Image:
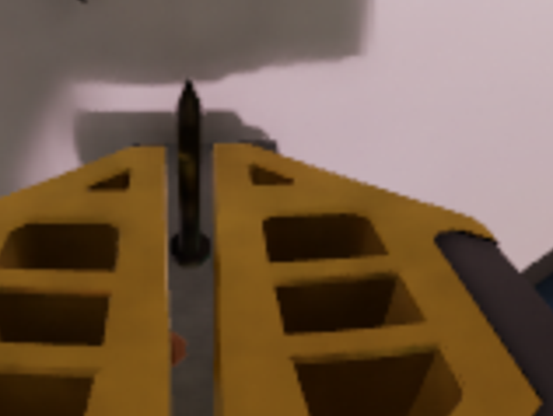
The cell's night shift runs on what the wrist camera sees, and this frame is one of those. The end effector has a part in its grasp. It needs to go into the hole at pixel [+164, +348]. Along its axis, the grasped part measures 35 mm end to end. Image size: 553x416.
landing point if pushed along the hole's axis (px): (190, 330)

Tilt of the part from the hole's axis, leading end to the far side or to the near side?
far side

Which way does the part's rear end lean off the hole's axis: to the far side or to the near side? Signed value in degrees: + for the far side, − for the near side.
-7
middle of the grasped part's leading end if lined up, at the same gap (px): (159, 270)
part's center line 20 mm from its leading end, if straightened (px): (188, 149)
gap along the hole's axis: 2.09 cm

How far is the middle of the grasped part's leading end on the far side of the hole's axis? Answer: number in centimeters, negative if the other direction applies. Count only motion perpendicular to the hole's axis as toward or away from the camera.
+0.34

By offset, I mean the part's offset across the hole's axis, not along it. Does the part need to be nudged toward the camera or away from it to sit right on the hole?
Toward it

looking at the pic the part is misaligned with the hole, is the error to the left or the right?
to the right
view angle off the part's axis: 33°
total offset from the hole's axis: 0.54 cm
